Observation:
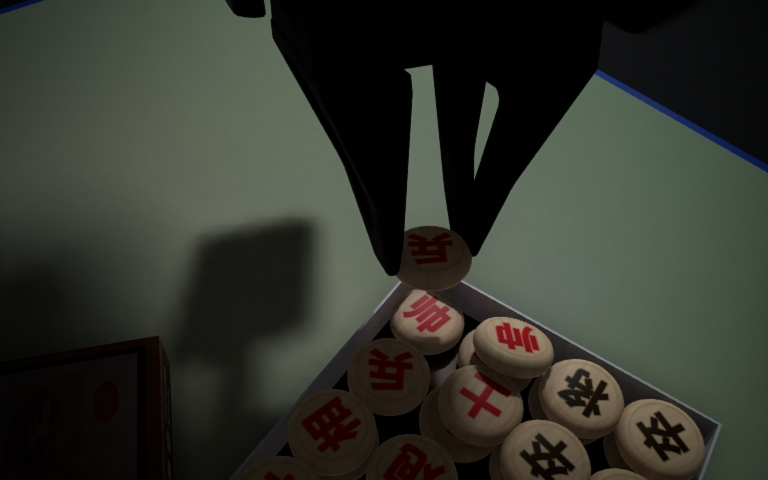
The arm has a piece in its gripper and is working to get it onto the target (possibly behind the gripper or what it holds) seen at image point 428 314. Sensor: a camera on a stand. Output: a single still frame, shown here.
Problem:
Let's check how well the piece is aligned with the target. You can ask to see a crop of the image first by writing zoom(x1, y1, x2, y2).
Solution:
zoom(360, 220, 520, 380)
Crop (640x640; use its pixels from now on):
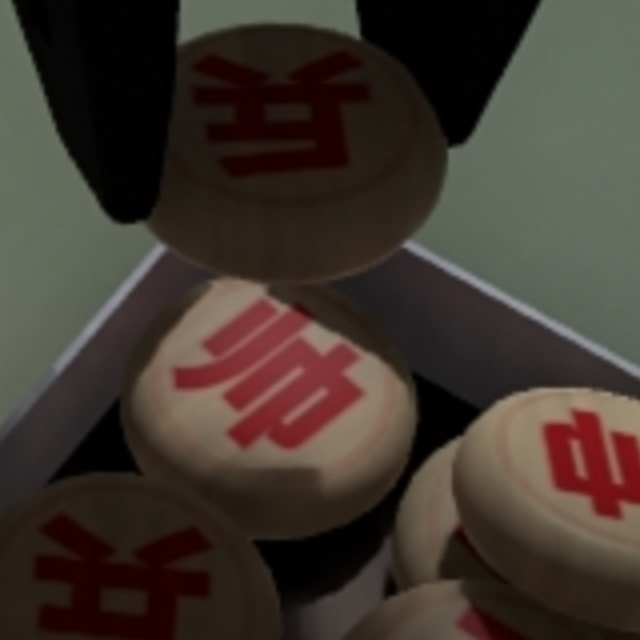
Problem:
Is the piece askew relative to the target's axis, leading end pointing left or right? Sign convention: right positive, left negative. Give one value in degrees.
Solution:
5
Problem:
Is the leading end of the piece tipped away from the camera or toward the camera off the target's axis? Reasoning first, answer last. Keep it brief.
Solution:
If it were straight, the piece would be seen about 39° from end-on
It's seen about 48° from end-on
Its back end leans 48 - 39 = 9° away from the camera, so its leading end points toward the camera
Answer: Toward
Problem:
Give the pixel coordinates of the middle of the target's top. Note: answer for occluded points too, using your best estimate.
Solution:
(273, 377)
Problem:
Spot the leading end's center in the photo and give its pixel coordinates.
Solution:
(277, 186)
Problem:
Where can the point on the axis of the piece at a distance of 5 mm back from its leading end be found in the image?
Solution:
(280, 140)
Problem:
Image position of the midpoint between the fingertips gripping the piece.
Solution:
(264, 148)
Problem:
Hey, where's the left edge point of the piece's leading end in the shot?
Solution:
(124, 168)
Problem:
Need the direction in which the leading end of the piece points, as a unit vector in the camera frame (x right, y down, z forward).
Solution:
[0.00, 0.76, 0.65]
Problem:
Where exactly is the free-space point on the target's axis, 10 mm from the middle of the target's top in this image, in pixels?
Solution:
(285, 312)
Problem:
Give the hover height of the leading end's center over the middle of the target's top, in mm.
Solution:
26.9 mm
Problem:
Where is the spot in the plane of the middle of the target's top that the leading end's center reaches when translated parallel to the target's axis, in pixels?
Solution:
(245, 373)
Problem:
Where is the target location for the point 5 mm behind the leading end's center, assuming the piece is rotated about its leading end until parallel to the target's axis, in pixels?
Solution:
(284, 147)
